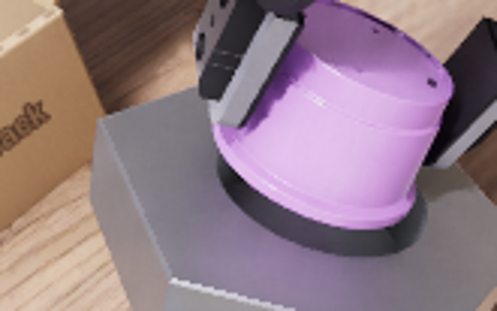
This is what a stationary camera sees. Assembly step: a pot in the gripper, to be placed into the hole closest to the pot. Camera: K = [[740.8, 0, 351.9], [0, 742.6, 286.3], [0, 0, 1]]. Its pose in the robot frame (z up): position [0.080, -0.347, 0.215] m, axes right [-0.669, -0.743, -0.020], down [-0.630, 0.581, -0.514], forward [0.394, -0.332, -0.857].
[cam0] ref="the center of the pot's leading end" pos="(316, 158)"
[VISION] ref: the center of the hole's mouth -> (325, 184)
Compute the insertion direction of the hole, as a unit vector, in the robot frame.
[0.00, 0.44, -0.90]
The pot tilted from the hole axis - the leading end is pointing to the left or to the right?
left
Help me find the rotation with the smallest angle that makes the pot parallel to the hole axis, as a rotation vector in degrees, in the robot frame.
[-5, 3, 2]
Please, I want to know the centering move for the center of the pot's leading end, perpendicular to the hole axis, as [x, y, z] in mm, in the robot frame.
[-5.5, -0.5, -0.2]
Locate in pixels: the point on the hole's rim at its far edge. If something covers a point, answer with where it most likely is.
(341, 134)
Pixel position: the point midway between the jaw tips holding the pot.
(335, 113)
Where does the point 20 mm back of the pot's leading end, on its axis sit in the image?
(345, 95)
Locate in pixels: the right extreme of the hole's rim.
(427, 220)
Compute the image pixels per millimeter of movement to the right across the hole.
3.7
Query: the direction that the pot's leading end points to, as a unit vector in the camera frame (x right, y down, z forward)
[-0.41, 0.70, 0.59]
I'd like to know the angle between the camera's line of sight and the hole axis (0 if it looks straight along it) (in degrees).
58°
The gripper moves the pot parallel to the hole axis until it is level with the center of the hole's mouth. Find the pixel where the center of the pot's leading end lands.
(311, 173)
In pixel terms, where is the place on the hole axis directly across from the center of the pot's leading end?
(330, 169)
